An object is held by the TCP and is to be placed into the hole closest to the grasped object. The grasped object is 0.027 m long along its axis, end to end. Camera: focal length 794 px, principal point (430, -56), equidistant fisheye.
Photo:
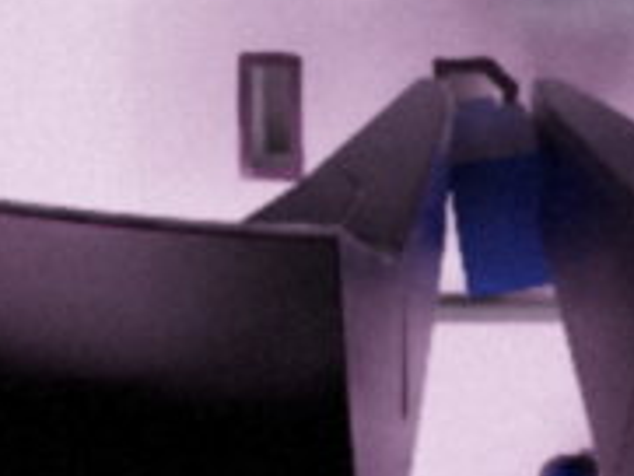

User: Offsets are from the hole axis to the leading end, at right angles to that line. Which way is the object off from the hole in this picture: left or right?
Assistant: right
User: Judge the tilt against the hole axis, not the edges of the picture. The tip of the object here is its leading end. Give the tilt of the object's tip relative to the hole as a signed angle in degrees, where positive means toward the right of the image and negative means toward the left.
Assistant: -2.1°
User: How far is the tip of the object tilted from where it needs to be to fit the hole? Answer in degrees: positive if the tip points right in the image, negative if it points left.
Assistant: -2.1°
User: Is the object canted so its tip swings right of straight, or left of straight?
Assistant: Left
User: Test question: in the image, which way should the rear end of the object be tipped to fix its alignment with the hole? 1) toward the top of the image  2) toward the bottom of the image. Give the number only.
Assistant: 1
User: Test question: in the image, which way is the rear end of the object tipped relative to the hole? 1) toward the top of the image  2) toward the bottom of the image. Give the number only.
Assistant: 2
